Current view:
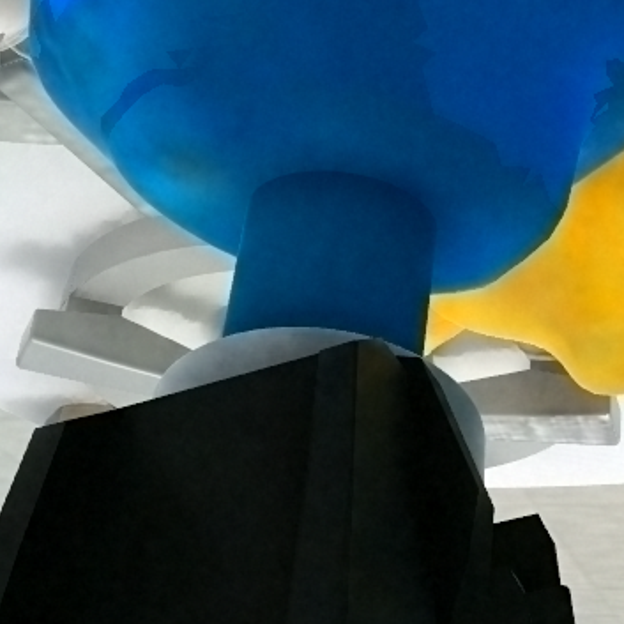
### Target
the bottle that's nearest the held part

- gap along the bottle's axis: 5 mm
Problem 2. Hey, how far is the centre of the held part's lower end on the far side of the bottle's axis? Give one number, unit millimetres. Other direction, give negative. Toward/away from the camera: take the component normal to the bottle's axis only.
0
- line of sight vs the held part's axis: 57 degrees
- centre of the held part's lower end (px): x=317, y=425
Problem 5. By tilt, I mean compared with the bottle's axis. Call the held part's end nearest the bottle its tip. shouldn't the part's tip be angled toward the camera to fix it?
yes
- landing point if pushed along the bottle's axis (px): x=326, y=361
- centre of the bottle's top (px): x=321, y=361
